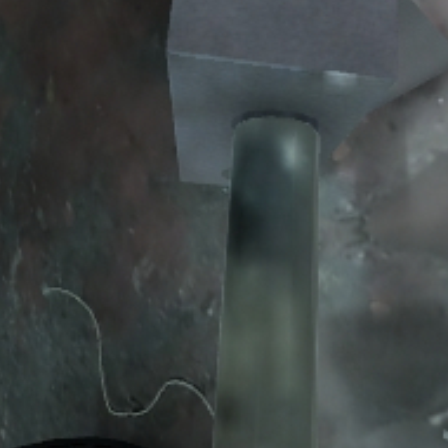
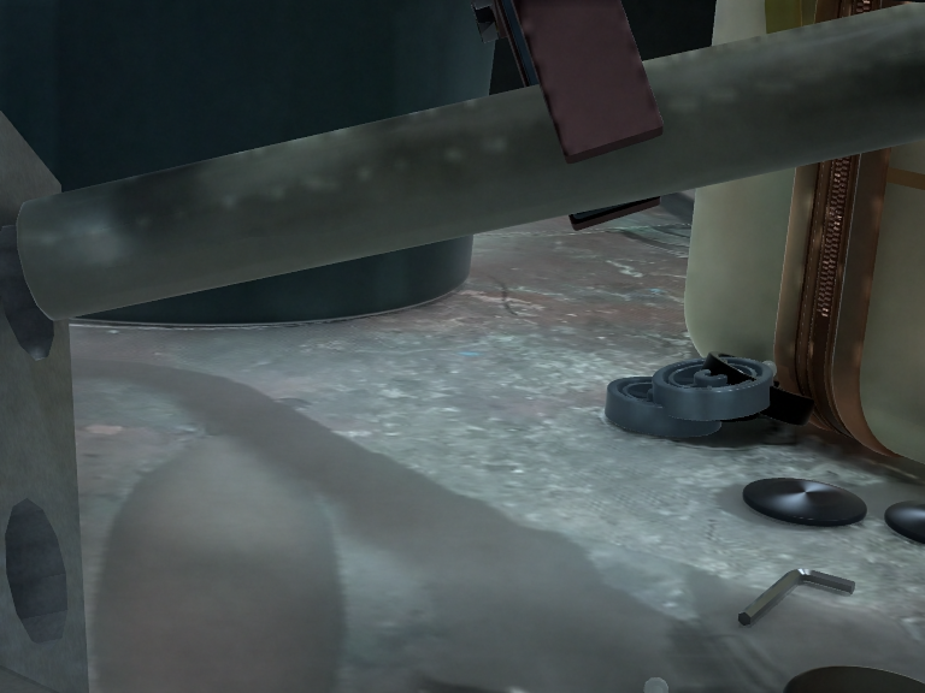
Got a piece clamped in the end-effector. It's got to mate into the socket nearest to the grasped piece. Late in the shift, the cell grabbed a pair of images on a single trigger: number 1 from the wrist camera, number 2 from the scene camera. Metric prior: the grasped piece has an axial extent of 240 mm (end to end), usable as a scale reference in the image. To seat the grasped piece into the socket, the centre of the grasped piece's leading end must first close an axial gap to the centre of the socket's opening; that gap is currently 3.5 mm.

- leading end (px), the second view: (37, 262)
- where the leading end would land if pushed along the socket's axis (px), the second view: (23, 265)
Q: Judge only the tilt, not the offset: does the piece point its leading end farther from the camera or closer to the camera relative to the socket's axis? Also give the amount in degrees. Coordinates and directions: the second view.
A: 0°
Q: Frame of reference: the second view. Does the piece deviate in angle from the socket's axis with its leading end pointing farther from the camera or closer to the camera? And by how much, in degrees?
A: 0°
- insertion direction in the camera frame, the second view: [-0.98, 0.21, 0.08]
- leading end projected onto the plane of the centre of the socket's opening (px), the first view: (276, 120)
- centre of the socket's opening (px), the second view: (25, 292)
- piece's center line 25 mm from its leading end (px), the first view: (271, 206)
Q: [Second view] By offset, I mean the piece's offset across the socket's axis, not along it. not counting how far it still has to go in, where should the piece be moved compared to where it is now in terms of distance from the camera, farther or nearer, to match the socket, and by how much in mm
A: nearer, 2.5 mm
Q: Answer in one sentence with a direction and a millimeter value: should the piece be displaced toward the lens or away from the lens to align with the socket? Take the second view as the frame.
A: It should be displaced 2.5 mm toward the lens.
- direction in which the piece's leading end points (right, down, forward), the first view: [0.06, -0.96, 0.26]
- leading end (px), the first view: (276, 130)
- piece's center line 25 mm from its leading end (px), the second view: (145, 238)
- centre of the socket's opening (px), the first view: (276, 127)
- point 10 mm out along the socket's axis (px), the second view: (68, 282)
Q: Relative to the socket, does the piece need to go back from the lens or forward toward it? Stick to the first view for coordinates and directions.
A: Back from the lens, 6.5 mm.
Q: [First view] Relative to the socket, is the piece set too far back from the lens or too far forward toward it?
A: Too far forward toward the lens, 6.5 mm.
